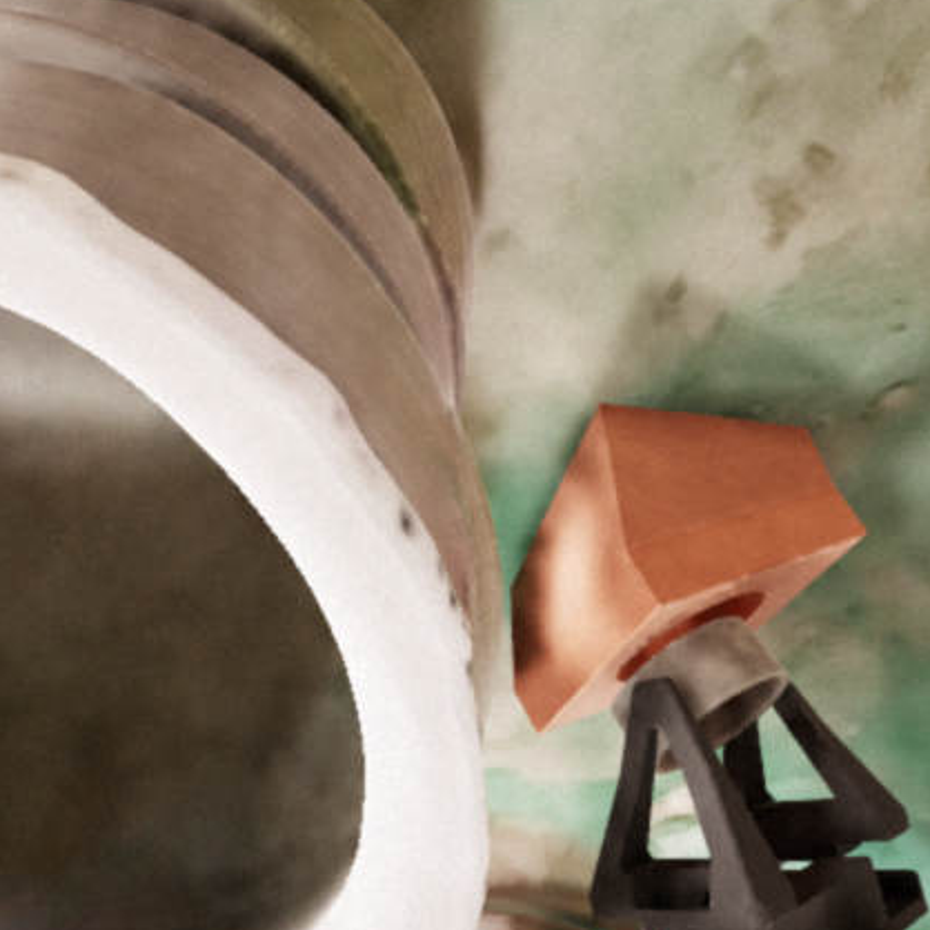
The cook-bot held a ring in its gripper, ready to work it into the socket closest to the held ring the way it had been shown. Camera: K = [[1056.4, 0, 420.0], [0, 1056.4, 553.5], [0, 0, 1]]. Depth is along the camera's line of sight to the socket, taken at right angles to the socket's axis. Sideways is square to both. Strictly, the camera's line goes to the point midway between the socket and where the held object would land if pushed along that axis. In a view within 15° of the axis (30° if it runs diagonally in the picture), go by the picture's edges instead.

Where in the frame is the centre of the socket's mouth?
(690, 638)
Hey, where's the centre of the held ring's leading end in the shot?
(676, 667)
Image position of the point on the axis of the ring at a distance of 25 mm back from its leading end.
(720, 723)
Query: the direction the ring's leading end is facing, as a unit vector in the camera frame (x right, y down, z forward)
[-0.49, -0.73, 0.48]
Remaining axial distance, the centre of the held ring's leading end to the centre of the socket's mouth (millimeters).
8.8 mm
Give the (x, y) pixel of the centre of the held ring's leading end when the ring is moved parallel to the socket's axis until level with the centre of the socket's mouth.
(663, 647)
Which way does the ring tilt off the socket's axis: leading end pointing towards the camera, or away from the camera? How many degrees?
Away, 5°
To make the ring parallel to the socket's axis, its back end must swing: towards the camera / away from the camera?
Away
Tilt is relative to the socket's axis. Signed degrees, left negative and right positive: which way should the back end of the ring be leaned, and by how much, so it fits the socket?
-6°
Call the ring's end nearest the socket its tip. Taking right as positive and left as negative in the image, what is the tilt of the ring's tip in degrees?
-6°
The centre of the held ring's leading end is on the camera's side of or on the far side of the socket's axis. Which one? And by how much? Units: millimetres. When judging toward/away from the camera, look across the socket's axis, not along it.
Unclear from this view: probably between 15.0 mm to the camera's side and 2.0 mm to the far side. A closer look or another angle would help.
